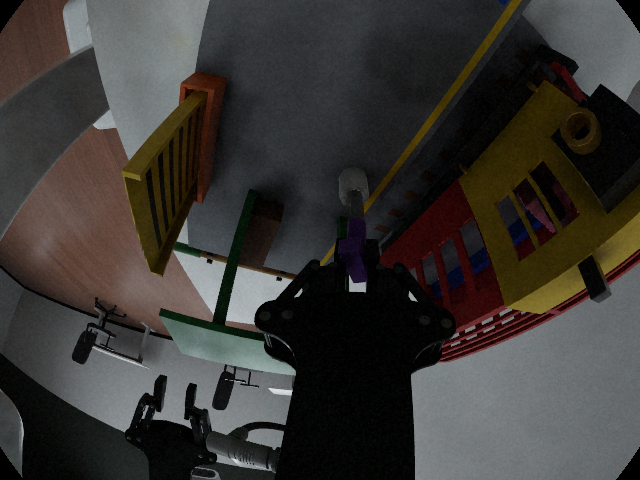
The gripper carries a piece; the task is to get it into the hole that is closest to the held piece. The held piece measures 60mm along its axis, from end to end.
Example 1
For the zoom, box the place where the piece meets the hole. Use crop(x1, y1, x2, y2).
crop(290, 140, 390, 240)
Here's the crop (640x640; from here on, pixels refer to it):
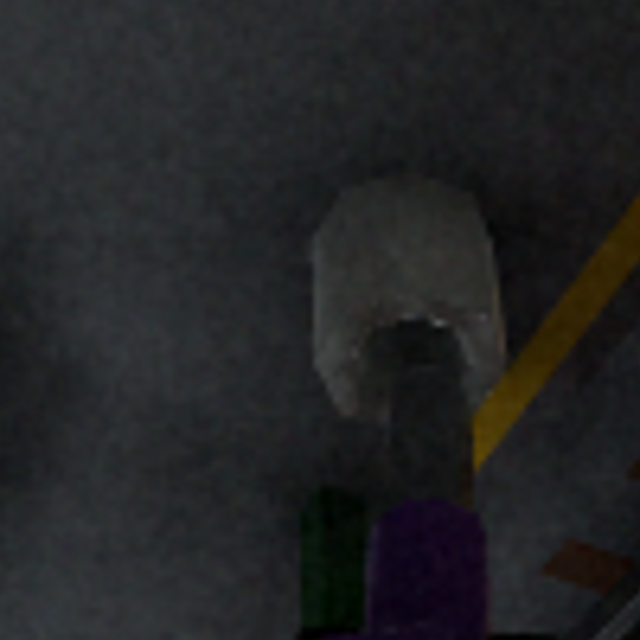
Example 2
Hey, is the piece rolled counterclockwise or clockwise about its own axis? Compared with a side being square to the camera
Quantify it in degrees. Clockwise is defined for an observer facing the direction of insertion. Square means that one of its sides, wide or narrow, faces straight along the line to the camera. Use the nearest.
Unclear from this view: probably between 10 degrees clockwise and 21 degrees counterclockwise. A closer look or another angle would help.
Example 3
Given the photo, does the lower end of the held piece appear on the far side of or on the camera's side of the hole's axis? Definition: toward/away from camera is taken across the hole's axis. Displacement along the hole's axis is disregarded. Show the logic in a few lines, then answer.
Leading end at (431, 381), hole at (411, 367)
Gap along the axis ≈ 8.1 mm
Pushed straight in, it lands at (428, 334)
Its miss has a component of 31.5 px towards the camera
Scale that way ≈ 6.06 px/mm
Offset = 31.5 / 6.06 = 5.2 mm
Answer: camera's side
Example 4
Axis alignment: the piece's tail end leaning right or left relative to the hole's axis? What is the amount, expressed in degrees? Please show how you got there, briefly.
Leading end at (431, 381)
30 mm back along its center line: (428, 579)
If it were straight, that would be at (446, 581)
The difference has a component of 17.8 px left
At about 9.58 px/mm, that's 17.8 / 9.58 = 1.9 mm
Its tail end leans asin(1.9 / 30) = 4° that way, so its leading end points right
Answer: 4 degrees left
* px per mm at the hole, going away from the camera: 6.0
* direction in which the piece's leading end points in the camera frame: [0.11, -0.79, 0.61]
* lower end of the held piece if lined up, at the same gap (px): (414, 414)
